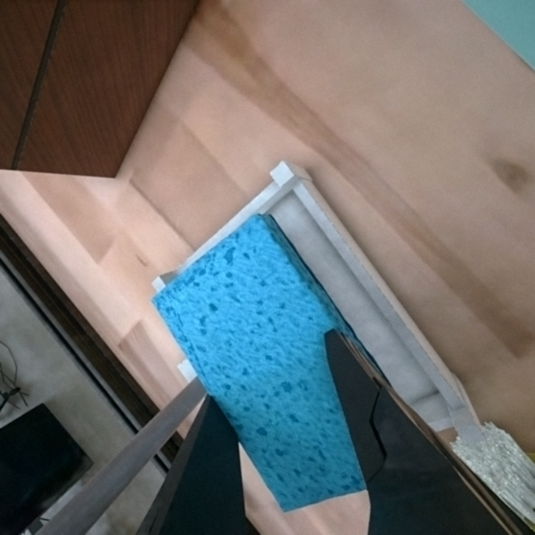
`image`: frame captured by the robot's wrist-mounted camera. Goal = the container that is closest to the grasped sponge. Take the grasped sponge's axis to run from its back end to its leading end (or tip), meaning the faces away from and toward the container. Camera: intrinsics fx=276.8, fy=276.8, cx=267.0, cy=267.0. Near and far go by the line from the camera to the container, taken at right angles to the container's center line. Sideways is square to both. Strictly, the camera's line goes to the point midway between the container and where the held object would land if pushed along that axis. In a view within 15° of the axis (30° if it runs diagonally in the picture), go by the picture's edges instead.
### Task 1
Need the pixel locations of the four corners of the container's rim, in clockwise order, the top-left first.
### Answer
(174, 281), (288, 181), (458, 414), (302, 462)
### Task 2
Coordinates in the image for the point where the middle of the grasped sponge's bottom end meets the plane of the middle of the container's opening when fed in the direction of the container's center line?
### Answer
(297, 330)
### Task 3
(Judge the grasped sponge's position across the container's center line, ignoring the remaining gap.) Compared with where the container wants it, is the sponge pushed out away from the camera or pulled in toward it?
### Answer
Pulled in
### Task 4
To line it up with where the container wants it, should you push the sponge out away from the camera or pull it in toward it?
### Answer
Push out
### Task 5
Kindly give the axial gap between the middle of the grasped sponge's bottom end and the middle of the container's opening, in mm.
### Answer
24 mm
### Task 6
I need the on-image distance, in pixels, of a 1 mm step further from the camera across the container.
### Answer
1.7
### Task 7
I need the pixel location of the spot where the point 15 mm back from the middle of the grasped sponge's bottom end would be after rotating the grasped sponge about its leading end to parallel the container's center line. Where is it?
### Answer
(270, 374)
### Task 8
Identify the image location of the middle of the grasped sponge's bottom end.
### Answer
(282, 354)
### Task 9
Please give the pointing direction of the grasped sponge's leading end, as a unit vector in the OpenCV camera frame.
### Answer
[0.35, -0.14, 0.93]
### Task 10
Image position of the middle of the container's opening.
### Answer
(295, 338)
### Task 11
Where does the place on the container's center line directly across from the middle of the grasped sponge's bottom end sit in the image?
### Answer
(281, 363)
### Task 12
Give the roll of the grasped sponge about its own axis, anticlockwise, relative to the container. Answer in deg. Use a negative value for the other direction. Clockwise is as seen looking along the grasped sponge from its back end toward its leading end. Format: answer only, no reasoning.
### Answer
0
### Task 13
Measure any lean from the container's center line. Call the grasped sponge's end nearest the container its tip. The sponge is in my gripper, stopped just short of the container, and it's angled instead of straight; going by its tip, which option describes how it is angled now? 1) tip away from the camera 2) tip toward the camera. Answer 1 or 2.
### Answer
1
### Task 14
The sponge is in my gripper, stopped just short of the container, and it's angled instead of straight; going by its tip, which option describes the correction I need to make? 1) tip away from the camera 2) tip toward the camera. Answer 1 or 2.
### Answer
2
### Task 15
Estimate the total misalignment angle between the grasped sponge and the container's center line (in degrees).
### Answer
5 degrees
